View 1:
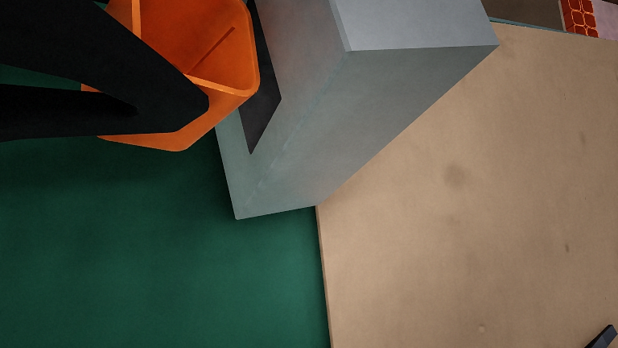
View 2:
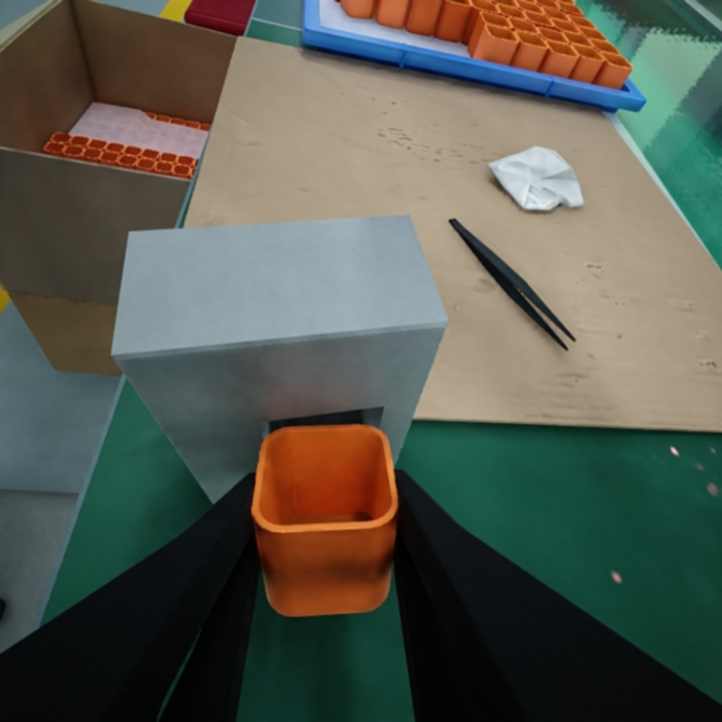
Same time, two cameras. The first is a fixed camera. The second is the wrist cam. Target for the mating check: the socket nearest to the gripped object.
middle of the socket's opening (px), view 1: [250, 79]
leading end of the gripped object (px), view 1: [220, 81]
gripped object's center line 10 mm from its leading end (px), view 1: [187, 71]
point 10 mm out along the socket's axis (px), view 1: [216, 82]
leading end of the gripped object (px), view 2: [326, 471]
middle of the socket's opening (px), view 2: [322, 442]
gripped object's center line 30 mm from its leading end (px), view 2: [327, 569]
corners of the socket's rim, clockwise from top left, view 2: [258, 422], [384, 406], [371, 457], [271, 472]
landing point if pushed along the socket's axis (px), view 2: [322, 442]
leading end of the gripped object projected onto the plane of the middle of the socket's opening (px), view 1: [250, 79]
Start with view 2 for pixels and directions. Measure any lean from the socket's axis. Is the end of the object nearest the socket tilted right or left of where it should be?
right
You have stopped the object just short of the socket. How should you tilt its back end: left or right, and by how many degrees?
Right, 6°
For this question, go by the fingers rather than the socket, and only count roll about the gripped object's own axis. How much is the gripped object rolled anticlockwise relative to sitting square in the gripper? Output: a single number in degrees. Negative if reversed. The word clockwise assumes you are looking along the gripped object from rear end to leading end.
0
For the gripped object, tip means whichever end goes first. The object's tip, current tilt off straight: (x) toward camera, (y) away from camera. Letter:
y
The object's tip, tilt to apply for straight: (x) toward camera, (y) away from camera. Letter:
x
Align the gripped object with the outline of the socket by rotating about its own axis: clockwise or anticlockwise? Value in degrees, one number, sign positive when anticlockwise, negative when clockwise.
0
